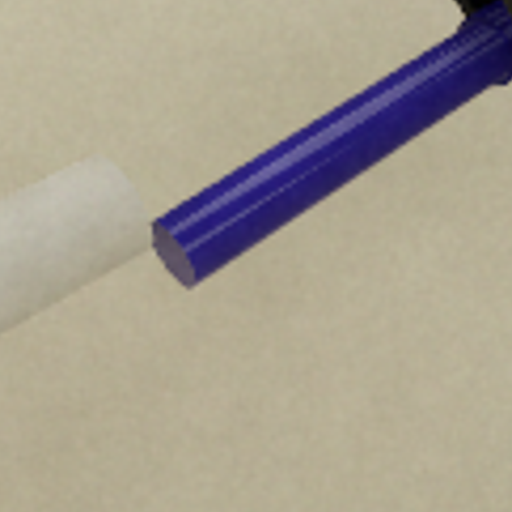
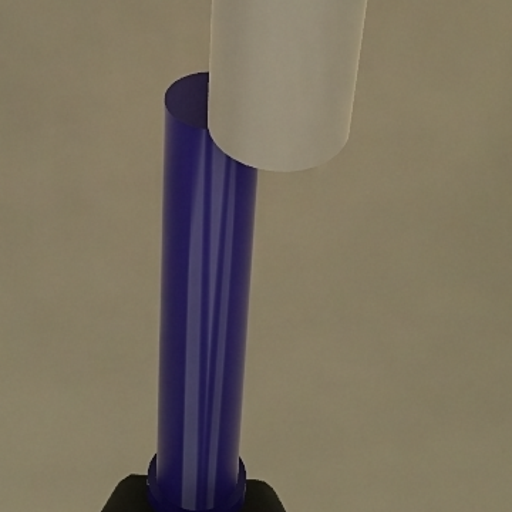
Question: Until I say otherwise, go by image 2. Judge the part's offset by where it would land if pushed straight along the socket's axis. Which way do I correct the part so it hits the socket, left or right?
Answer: right
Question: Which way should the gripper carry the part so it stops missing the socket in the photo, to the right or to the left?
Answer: It should carry it to the right.
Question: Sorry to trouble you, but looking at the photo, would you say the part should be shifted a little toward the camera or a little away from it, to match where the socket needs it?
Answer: toward
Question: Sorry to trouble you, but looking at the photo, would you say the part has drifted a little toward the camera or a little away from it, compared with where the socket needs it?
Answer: away
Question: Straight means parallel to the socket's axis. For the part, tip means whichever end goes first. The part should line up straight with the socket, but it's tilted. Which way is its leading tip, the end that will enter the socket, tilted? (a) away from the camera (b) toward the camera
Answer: a
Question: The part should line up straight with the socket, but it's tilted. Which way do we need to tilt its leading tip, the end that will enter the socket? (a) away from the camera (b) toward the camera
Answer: b
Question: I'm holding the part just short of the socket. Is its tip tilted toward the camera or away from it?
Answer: Away from the camera.
